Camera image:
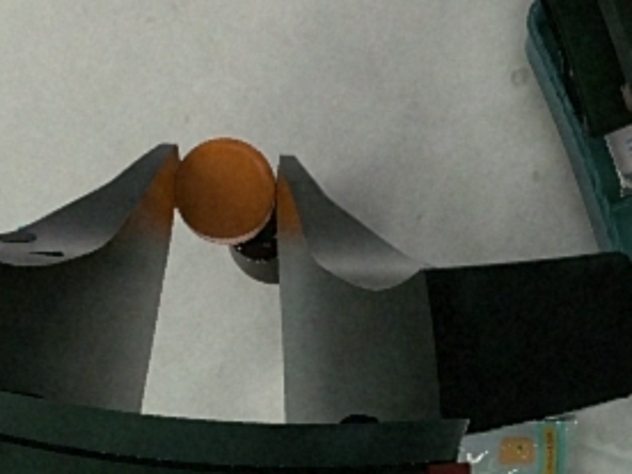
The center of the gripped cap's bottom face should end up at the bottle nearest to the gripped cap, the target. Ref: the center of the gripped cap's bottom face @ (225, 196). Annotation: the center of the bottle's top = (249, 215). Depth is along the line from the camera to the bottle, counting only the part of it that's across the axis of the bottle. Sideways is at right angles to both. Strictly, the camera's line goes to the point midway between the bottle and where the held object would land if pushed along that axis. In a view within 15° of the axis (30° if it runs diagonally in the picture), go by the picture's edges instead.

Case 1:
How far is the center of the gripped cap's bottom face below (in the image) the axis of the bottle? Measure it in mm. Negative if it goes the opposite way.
-2.2
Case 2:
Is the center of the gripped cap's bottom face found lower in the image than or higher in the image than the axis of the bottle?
higher
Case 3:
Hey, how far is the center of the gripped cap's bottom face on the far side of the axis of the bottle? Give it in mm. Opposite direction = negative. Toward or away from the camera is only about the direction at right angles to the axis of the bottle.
-2.0
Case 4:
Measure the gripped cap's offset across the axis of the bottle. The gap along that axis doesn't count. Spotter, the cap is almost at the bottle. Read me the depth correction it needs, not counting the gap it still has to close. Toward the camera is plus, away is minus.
-2.0 mm
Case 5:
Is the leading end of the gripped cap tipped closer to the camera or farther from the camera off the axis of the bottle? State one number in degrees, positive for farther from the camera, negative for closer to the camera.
19.2
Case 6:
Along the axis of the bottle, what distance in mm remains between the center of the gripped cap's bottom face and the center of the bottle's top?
29.0 mm
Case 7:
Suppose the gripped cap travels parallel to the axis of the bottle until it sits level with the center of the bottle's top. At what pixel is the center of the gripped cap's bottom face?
(256, 212)
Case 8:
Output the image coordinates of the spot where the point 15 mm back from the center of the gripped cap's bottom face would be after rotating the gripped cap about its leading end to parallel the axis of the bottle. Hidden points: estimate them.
(205, 185)
